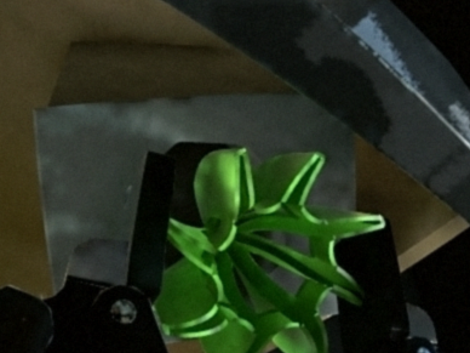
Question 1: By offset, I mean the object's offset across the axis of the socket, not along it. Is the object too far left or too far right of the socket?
right
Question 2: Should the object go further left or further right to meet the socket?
left
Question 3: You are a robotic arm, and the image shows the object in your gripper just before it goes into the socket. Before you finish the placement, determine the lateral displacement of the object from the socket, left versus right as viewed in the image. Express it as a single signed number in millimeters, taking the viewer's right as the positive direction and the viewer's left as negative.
+2.0 mm
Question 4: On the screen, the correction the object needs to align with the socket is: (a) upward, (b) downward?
(a) upward
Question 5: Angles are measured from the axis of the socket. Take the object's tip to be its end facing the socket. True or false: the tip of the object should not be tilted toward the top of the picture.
False
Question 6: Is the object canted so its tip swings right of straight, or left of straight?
Left
